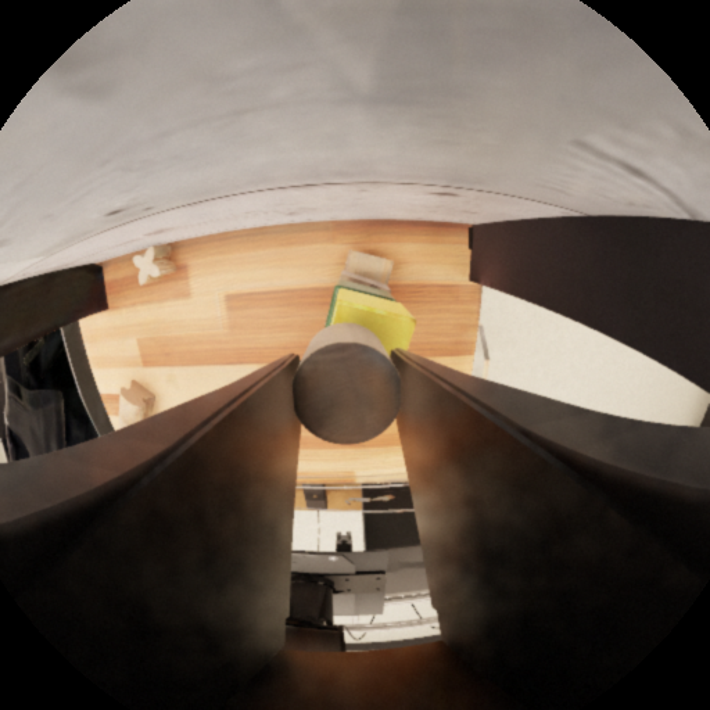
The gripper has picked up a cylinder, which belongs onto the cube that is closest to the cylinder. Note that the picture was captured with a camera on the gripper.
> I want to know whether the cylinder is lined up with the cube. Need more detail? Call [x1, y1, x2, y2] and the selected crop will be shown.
[250, 240, 460, 450]
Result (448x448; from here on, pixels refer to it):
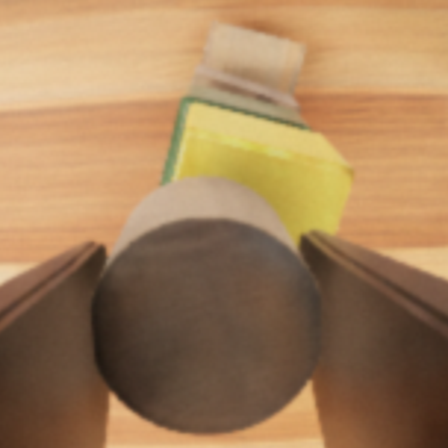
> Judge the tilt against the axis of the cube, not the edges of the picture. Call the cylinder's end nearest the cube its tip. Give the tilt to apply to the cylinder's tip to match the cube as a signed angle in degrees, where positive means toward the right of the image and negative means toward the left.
+2°
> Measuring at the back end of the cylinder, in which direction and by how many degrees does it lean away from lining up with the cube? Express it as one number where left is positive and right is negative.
-2°
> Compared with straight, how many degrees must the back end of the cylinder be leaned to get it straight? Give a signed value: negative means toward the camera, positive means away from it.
+6°
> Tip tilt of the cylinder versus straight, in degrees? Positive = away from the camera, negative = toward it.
+6°
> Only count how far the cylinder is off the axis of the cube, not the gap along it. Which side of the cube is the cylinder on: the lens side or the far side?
the far side
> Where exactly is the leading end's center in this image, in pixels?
[203, 261]
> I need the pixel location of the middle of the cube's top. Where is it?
[249, 232]
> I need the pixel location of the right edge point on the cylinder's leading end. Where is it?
[289, 254]
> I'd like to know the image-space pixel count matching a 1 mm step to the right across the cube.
6.1
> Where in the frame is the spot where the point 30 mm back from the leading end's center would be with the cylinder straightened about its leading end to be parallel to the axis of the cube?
[202, 358]
